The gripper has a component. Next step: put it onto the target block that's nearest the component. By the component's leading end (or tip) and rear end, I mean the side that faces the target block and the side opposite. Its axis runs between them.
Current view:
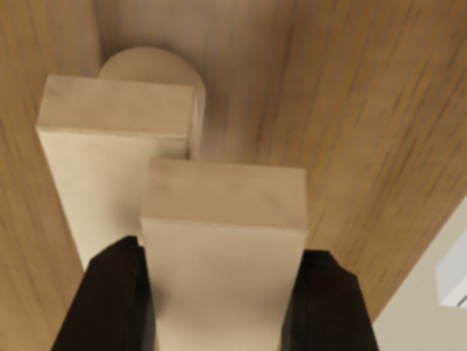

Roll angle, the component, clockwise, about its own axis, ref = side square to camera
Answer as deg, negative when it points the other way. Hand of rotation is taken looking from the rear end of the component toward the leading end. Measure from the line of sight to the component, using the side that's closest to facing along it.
0
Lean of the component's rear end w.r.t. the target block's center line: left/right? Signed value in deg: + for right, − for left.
1
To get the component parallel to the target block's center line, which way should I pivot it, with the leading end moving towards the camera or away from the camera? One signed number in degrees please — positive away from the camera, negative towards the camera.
-1
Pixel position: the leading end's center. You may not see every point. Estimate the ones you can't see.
[222, 251]
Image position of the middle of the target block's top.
[129, 224]
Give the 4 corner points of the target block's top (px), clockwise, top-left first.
[29, 126], [192, 136], [197, 291], [86, 283]
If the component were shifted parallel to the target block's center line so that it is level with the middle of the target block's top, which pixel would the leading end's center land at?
[223, 235]
